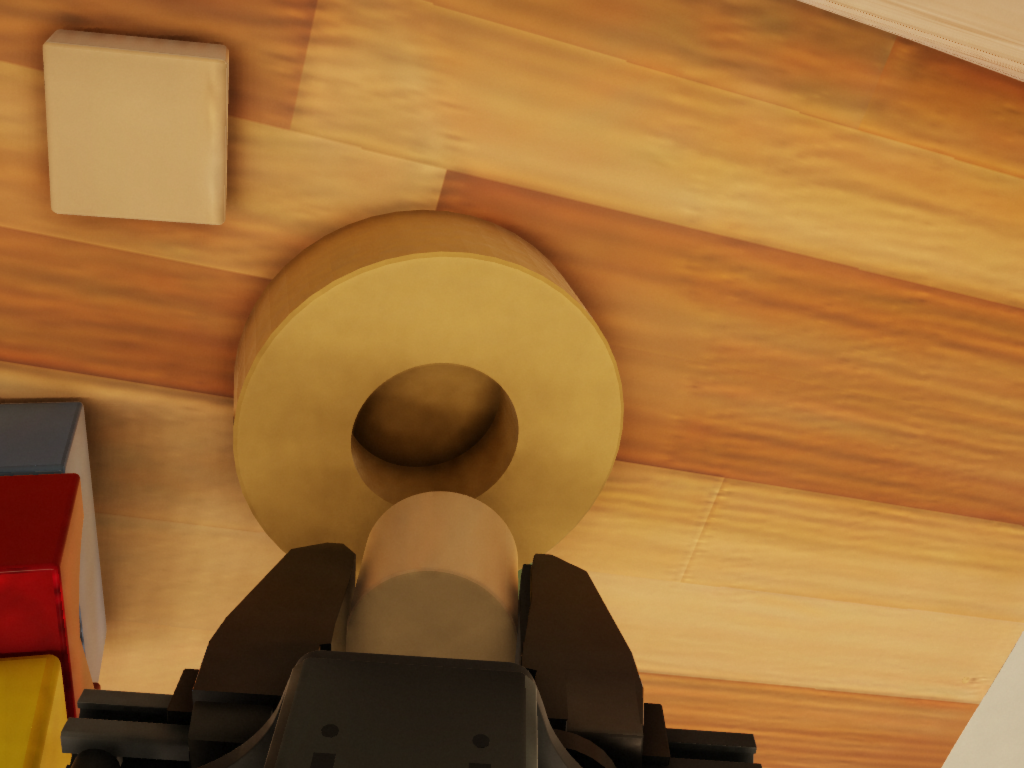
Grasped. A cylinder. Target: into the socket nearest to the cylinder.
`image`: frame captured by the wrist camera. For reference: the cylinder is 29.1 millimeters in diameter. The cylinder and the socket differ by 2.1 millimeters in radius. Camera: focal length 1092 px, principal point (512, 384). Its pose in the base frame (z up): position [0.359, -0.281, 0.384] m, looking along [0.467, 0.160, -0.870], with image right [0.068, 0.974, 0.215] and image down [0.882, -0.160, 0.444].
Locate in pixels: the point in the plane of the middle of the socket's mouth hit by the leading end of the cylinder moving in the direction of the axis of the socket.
(428, 512)
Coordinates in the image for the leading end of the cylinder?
(441, 558)
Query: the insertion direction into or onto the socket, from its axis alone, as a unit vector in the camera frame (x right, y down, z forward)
[-0.22, -0.44, 0.87]
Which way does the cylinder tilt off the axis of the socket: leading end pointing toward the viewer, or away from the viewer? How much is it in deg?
9° away
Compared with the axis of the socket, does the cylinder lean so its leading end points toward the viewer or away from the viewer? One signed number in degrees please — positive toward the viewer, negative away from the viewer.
-9
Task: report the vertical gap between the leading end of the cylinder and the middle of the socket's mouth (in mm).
16.2
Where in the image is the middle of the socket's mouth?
(436, 439)
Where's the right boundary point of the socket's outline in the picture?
(516, 415)
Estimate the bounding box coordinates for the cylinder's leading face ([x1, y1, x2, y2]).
[365, 490, 517, 623]
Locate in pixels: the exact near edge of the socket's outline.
(415, 366)
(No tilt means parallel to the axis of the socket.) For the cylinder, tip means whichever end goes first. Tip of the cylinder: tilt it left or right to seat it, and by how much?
Left by 11°
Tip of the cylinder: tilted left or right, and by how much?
Right by 11°
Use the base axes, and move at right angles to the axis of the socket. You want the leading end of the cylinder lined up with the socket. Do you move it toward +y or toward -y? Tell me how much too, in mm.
3.2 mm +y
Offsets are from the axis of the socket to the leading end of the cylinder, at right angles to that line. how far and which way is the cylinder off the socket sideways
5.5 mm left
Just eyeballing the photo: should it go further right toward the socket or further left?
It should go further right.
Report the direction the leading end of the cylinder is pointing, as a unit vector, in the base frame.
[0.13, 0.20, -0.97]
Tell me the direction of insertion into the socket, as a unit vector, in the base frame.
[0.00, 0.00, -1.00]
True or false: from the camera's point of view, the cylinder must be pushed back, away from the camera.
False
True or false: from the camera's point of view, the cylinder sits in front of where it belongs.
False
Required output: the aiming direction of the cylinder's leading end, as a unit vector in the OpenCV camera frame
[0.00, -0.35, 0.94]
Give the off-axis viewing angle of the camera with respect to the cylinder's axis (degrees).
30
